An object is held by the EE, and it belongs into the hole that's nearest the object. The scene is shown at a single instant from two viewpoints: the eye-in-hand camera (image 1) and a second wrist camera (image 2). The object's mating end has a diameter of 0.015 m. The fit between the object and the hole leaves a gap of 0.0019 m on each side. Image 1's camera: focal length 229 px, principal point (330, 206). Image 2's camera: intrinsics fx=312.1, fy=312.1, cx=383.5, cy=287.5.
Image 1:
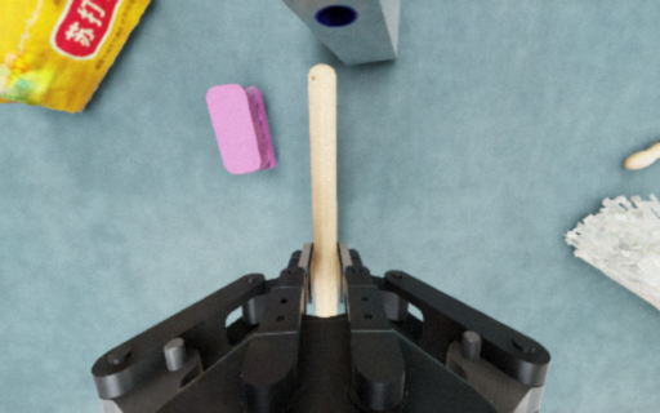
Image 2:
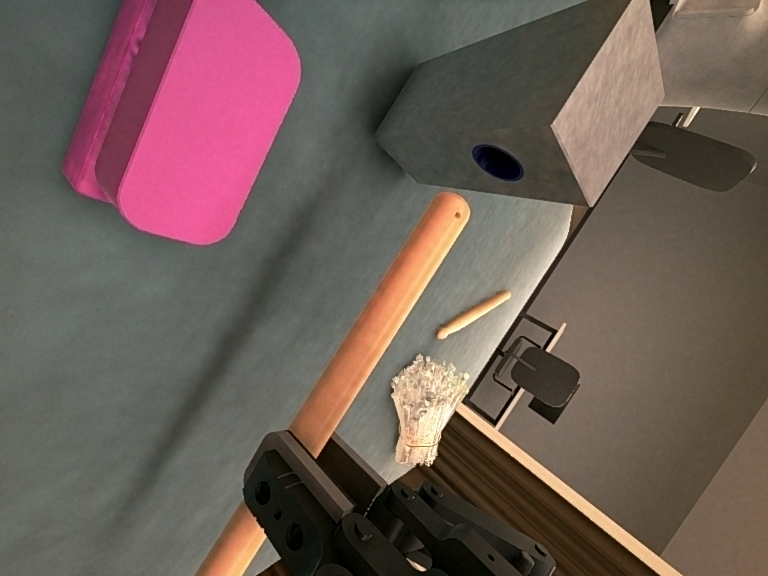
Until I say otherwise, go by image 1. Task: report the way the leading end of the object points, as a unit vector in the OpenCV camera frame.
[-0.01, -0.96, -0.27]

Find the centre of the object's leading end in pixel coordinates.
(321, 65)

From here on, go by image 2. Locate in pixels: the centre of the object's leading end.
(457, 197)

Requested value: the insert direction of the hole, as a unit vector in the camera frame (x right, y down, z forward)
[0.54, -0.84, -0.03]

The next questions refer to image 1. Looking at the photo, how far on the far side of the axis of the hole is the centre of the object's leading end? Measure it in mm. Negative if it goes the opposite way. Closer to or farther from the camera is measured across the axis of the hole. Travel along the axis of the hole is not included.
2

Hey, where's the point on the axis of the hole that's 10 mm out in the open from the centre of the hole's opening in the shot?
(336, 40)

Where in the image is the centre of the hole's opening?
(336, 17)

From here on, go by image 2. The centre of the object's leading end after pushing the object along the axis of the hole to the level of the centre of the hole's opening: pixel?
(488, 149)

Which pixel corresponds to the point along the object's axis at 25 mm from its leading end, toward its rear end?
(421, 255)

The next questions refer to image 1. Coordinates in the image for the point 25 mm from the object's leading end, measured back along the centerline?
(322, 115)

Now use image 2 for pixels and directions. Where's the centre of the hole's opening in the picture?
(497, 163)

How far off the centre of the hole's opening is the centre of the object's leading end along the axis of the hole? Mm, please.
21 mm

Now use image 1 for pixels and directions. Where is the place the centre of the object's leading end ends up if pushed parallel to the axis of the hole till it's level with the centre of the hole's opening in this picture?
(320, 19)

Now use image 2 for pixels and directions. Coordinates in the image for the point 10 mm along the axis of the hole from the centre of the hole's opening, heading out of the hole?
(482, 186)

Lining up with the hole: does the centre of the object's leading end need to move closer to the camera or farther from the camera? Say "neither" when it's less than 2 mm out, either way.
farther
